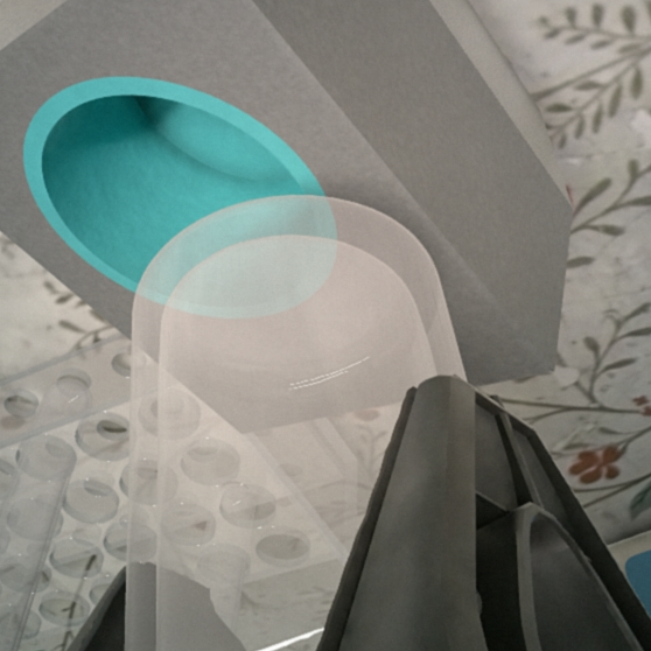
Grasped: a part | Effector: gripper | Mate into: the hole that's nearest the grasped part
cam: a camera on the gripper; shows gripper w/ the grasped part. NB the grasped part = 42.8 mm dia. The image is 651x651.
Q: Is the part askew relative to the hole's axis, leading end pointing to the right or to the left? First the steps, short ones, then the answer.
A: Leading end at (285, 290)
30 mm back along its center line: (308, 477)
If it were straight, that would be at (218, 473)
The difference has a component of 81.3 px to the right
At about 8.15 px/mm, that's 81.3 / 8.15 = 10.0 mm
Its rear end leans asin(10.0 / 30) = 19° that way, so its leading end points to the left
Answer: Left
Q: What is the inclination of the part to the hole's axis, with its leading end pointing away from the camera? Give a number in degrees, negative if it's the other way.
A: 8
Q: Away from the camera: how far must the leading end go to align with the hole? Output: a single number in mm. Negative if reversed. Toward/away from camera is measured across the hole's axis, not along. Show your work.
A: Leading end at (285, 290), hole at (177, 213)
Gap along the axis ≈ 11.1 mm
Pushed straight in, it lands at (305, 235)
Its miss has a component of 30.5 px nearer to the camera
Scale that way ≈ 4.24 px/mm
Offset = 30.5 / 4.24 = 7.2 mm
Answer: 7.2
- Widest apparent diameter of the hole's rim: 295 px
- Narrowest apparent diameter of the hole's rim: 184 px
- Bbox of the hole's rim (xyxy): [42, 94, 317, 306]
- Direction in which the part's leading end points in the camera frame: [-0.10, -0.76, 0.64]
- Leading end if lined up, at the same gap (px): (152, 265)
